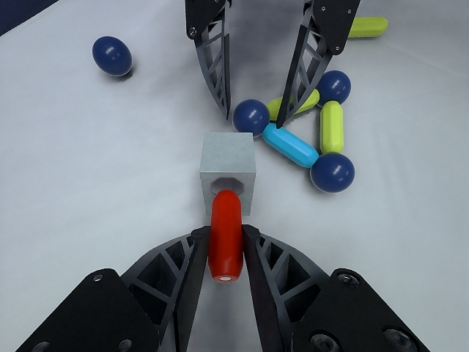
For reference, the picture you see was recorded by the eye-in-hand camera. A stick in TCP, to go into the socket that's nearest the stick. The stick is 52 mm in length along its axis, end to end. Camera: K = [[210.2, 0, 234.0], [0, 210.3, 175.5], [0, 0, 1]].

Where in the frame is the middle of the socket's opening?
[227, 188]

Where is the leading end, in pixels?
[226, 195]

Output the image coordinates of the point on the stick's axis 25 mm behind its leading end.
[226, 229]

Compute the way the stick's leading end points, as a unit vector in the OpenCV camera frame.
[-0.01, -0.73, 0.68]

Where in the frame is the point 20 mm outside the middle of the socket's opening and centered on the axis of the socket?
[226, 215]

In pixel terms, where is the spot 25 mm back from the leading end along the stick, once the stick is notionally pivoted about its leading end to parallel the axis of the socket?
[225, 230]

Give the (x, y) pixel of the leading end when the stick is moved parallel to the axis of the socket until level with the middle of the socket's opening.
[226, 193]

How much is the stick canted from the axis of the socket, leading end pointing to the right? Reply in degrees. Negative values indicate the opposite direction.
0

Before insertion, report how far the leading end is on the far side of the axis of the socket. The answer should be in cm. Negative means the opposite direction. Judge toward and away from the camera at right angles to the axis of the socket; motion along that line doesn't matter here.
+0.56

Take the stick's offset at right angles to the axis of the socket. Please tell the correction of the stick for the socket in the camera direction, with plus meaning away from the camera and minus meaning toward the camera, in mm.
-5.6 mm

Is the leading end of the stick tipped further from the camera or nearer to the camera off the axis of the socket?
Further

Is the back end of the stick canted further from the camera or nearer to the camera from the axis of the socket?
Nearer

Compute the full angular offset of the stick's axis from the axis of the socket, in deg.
3
